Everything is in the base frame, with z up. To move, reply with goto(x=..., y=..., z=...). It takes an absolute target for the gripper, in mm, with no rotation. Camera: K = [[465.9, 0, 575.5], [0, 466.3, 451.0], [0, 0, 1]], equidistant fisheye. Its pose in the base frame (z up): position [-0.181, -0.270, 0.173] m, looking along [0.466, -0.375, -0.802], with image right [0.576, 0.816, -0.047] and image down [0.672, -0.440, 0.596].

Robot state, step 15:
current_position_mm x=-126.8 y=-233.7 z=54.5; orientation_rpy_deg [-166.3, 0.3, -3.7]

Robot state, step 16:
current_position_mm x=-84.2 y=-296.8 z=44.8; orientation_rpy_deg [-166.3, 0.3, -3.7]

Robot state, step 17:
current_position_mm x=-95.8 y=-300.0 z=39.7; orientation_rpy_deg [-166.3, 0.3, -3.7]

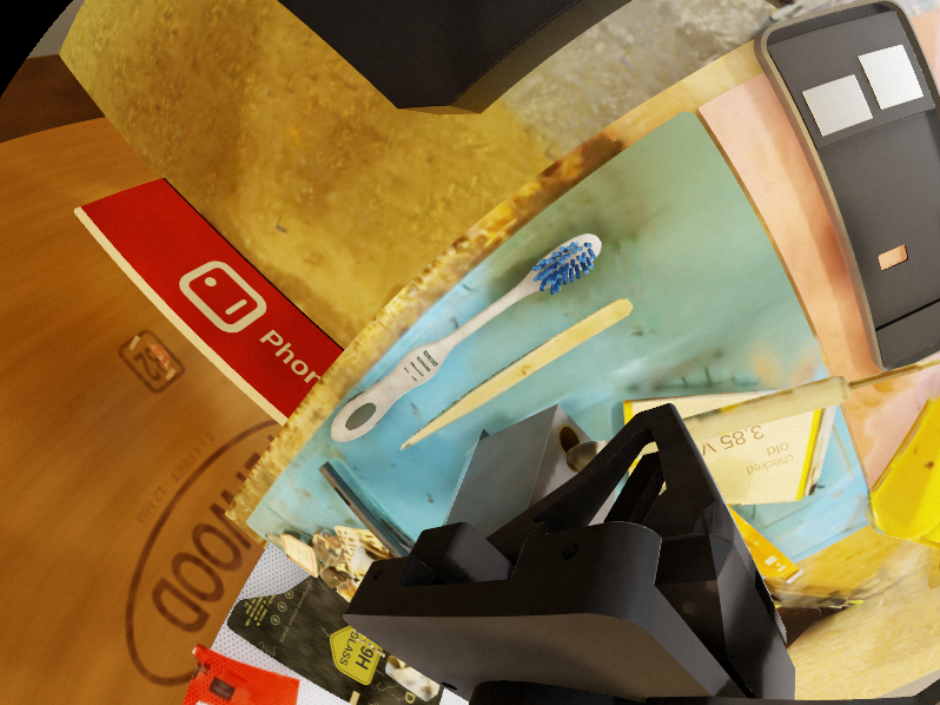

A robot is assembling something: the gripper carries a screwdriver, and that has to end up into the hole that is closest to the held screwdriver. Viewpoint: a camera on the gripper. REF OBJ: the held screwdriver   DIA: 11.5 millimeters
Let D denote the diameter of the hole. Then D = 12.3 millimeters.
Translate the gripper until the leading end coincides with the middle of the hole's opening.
goto(x=-99.7, y=-299.1, z=32.9)

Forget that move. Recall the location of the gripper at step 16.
x=-84.2 y=-296.8 z=44.8
